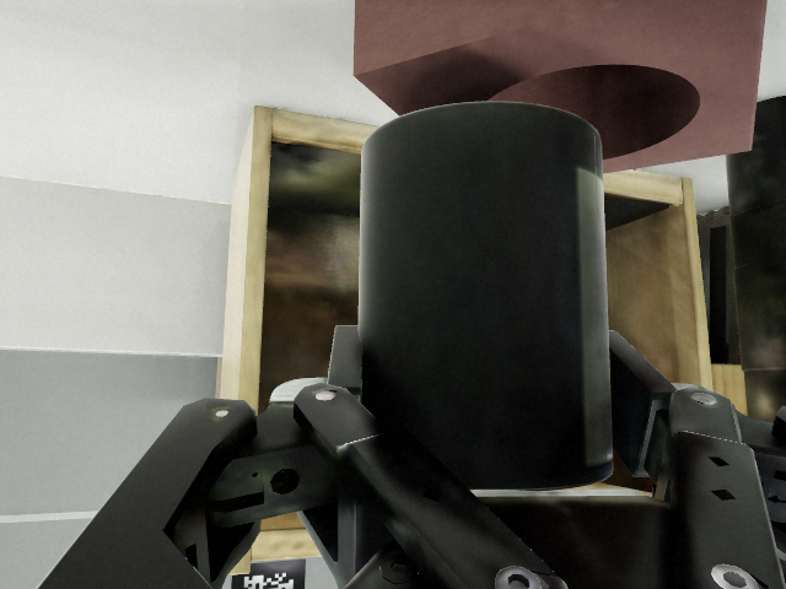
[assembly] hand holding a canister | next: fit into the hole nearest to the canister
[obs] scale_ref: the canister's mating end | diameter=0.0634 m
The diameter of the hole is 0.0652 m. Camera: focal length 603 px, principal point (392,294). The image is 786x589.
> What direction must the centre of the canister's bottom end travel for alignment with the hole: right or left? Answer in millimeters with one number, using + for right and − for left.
+28.1

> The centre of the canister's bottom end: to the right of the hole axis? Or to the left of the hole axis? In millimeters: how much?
Left, 28.1 mm

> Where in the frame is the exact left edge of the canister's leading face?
(367,153)

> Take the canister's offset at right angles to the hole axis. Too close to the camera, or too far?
Too close.

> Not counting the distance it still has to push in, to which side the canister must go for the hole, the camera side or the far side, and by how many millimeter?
To the far side, 24.5 mm.

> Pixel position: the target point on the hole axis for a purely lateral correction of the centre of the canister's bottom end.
(581,171)

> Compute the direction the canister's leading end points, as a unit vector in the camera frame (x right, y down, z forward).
[0.01, -1.00, 0.09]

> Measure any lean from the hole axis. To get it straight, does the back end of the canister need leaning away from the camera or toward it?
Toward the camera

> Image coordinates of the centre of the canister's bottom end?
(478,145)

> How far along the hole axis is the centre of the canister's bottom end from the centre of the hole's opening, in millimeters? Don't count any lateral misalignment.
15.1 mm

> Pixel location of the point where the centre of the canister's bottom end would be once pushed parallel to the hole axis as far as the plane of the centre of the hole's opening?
(477,93)

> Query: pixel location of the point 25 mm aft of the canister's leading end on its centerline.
(478,237)

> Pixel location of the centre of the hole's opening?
(579,123)

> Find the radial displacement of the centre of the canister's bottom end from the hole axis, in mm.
37.3 mm
